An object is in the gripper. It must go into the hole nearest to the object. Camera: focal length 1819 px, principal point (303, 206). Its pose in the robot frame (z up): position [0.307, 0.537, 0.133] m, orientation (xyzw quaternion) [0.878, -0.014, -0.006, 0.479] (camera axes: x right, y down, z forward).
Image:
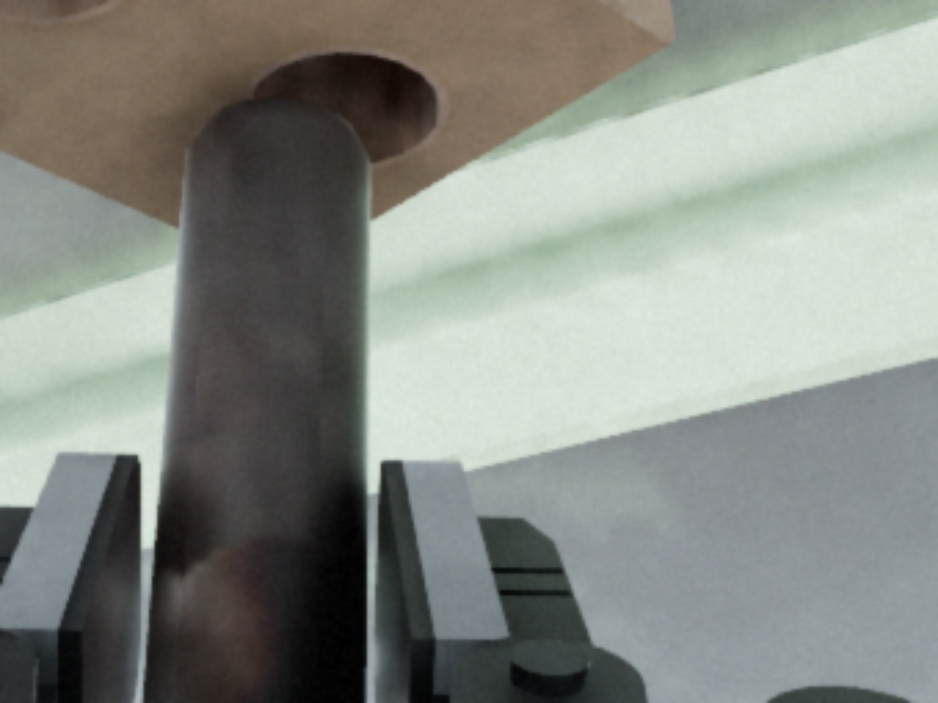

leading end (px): (278, 137)
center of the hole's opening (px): (343, 111)
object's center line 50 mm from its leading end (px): (256, 651)
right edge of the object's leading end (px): (363, 139)
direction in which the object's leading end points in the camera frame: [0.03, -0.88, 0.47]
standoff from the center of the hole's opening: 3.4 mm
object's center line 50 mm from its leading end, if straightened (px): (275, 637)
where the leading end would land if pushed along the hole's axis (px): (278, 109)
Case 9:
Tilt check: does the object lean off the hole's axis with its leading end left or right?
right
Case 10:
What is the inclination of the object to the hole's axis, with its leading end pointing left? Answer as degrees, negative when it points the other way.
-2
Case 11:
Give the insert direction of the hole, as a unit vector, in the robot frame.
[0.00, 0.00, -1.00]
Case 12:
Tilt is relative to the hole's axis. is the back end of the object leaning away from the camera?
yes
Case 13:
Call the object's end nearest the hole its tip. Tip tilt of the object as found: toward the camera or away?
As found, the tip is tilted 5° toward the camera.
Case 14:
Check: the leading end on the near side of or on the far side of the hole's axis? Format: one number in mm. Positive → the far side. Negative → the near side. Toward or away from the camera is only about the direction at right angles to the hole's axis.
-0.5
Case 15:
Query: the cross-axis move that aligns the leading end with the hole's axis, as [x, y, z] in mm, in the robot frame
[6.3, -0.7, 0.0]
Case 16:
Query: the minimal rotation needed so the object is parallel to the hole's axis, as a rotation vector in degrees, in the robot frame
[-5, 2, 0]
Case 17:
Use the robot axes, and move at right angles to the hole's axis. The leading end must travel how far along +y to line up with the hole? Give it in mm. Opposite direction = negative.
-0.7
